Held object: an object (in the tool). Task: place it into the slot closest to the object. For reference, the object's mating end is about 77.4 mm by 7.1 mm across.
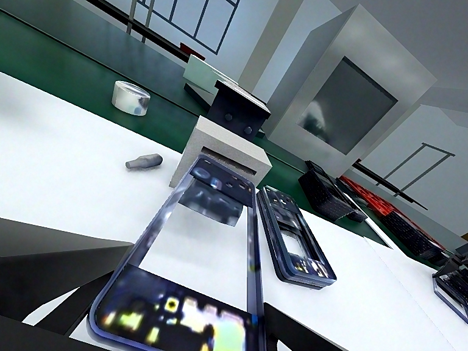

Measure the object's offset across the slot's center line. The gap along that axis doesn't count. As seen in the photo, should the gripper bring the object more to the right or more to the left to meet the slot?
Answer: It should bring it more to the right.

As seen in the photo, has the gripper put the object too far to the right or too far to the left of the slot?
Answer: It has put it too far to the left.

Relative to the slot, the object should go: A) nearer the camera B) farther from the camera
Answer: A

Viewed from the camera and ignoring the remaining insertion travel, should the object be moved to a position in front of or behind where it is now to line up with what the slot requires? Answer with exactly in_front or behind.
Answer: in_front

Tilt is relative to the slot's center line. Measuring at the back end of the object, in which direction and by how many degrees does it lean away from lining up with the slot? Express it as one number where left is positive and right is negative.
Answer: +8°

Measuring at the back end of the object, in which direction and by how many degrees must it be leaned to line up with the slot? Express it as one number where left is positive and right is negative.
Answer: -8°

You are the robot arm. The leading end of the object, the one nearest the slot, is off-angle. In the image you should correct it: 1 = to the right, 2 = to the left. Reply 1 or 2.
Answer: 2

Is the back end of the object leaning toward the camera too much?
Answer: Yes

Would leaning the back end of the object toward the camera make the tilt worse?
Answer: Yes
